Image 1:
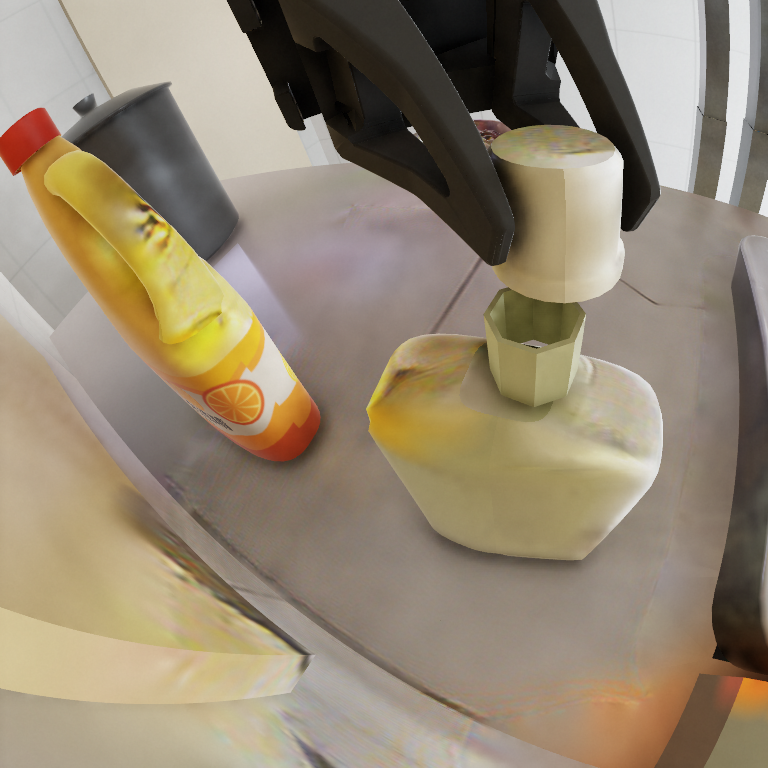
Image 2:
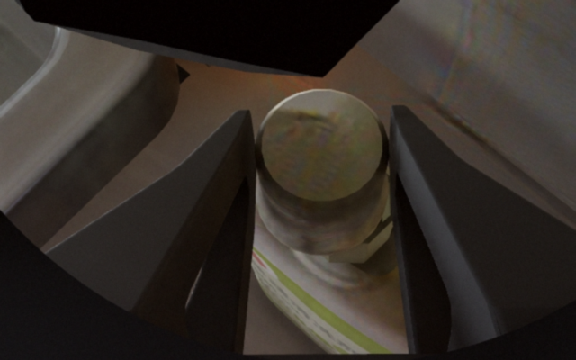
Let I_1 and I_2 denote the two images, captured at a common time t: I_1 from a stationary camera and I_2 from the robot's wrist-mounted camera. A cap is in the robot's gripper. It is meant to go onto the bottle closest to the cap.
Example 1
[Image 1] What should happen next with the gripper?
Shift the cap 5 mm left and 6 mm to the near side. Then guide it straight on.
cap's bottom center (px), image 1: (556, 256)
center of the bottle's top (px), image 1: (534, 313)
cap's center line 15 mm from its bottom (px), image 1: (555, 196)
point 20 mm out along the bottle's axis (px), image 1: (533, 242)
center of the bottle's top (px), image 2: (349, 198)
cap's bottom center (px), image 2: (320, 191)
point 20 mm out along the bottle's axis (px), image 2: (352, 169)
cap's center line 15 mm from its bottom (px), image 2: (321, 166)
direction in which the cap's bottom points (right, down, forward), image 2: [0.04, 0.36, 0.93]
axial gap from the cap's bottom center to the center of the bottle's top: 13 mm
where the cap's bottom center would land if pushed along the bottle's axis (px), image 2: (321, 208)
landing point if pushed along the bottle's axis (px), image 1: (555, 298)
